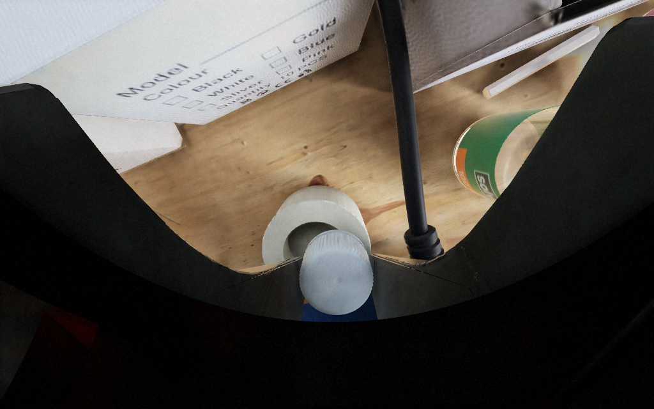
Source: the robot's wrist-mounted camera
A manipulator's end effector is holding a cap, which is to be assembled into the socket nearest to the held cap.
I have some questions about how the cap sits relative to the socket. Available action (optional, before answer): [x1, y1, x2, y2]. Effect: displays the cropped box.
[270, 190, 450, 370]
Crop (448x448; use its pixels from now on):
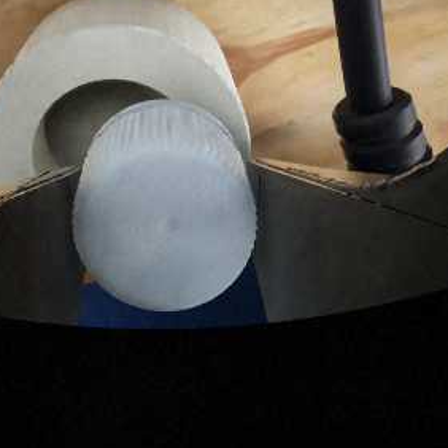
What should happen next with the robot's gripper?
Tilt the cap's tail end 5° further from the camera, pivoting on its leading end. Move the cap 10.0 mm to the left and 2.3 mm nearer to the camera. Then slide it straight in.
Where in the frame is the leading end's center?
(163, 174)
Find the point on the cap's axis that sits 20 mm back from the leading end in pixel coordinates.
(164, 221)
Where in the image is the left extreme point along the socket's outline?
(32, 153)
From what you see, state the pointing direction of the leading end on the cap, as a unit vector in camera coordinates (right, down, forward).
[0.03, -0.18, 0.98]
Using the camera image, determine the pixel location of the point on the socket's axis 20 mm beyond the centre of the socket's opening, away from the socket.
(107, 209)
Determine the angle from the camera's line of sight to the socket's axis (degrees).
27°
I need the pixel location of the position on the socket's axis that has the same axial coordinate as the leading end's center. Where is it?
(113, 162)
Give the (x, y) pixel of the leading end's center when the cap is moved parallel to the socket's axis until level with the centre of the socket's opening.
(163, 169)
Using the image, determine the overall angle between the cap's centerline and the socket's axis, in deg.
5°
